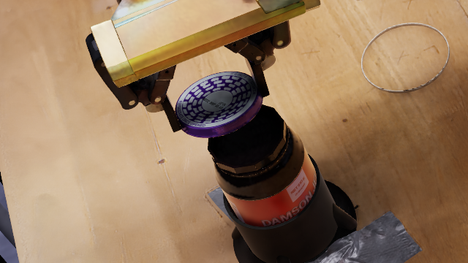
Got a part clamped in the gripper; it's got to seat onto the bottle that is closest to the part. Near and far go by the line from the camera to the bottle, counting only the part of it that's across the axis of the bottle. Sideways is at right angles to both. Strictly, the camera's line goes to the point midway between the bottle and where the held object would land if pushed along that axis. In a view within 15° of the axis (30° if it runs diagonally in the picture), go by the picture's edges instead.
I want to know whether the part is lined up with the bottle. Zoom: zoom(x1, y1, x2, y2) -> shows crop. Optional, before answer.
zoom(120, 20, 340, 240)
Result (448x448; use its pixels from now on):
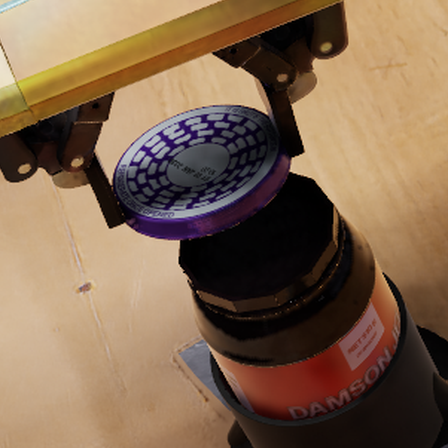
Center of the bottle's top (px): [255, 233]
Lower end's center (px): [203, 179]
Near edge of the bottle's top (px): [284, 290]
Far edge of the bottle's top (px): [227, 179]
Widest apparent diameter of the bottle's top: 165 px
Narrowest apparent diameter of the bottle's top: 122 px
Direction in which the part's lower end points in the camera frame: [0.28, 0.74, 0.61]
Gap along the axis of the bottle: 12 mm
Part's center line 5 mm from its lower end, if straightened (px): [199, 170]
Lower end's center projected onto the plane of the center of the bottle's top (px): [213, 198]
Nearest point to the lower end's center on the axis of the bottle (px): [245, 214]
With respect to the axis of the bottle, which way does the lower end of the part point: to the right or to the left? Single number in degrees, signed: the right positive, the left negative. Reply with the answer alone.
-5
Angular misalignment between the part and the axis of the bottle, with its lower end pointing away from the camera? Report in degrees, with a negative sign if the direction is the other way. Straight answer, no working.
-10
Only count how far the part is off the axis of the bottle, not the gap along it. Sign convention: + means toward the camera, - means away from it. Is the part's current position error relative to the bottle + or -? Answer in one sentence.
The error is -.
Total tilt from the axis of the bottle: 11 degrees
